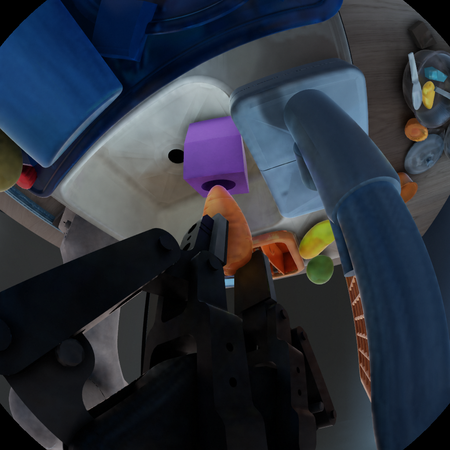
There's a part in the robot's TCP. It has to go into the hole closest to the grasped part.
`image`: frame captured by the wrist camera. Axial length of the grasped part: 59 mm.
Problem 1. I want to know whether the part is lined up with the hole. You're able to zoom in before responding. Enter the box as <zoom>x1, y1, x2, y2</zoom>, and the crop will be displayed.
<zoom>110, 120, 320, 330</zoom>
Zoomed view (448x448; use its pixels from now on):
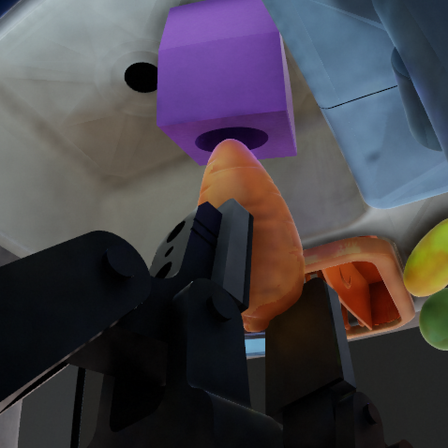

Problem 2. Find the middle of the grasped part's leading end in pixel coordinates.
(229, 141)

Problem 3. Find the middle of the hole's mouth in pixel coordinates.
(231, 141)

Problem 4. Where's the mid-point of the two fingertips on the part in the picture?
(260, 280)

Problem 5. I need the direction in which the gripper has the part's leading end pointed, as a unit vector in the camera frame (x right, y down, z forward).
[-0.15, -0.95, 0.27]

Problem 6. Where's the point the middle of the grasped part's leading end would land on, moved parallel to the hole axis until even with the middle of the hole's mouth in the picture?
(229, 122)

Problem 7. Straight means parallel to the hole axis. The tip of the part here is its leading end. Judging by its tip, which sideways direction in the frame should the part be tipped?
Right

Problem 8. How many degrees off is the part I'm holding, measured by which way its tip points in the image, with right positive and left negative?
-5.7°

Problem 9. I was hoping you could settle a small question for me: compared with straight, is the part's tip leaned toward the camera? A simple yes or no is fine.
No

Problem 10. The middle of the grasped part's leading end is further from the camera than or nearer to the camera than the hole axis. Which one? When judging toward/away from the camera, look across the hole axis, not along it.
nearer

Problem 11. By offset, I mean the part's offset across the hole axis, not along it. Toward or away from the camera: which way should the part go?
Away from the camera
